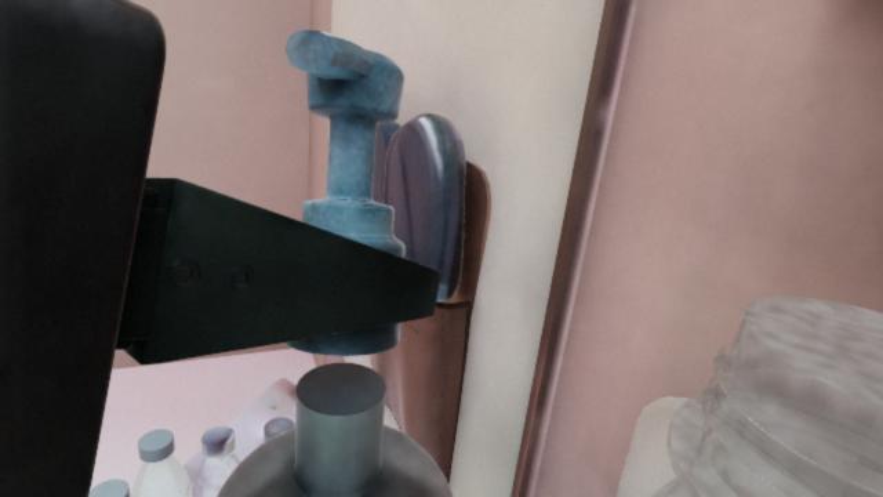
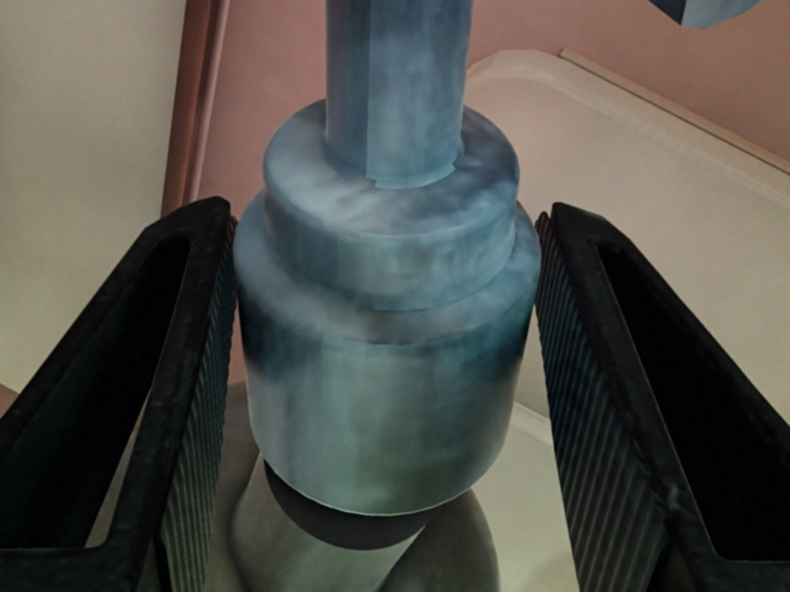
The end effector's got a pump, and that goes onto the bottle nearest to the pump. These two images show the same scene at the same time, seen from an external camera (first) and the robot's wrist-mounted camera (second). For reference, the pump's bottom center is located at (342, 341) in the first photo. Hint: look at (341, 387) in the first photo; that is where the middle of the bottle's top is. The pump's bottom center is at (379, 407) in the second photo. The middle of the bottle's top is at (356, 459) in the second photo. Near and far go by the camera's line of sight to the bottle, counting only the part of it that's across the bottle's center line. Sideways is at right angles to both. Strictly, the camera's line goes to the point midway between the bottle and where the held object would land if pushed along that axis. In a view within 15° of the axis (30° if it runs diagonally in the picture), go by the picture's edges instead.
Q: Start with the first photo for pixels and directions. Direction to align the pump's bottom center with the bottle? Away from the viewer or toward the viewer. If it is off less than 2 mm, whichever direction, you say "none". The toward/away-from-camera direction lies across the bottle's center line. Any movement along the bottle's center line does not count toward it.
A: none
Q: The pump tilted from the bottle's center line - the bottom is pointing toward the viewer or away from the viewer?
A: Toward
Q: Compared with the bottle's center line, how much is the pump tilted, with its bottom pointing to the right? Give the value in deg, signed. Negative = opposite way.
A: -1
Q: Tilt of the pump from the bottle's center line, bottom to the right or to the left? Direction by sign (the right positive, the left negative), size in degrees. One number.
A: -1
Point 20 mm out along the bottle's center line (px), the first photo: (344, 320)
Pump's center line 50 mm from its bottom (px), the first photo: (352, 146)
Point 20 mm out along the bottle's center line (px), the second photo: (399, 382)
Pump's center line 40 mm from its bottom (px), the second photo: (394, 110)
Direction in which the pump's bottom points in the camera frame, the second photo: [-0.04, 0.72, 0.70]
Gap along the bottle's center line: 13.7 mm
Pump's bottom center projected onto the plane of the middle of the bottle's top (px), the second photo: (352, 458)
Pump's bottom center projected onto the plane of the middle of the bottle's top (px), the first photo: (340, 386)
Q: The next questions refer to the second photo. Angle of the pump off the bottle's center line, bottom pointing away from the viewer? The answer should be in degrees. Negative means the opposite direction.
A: -4
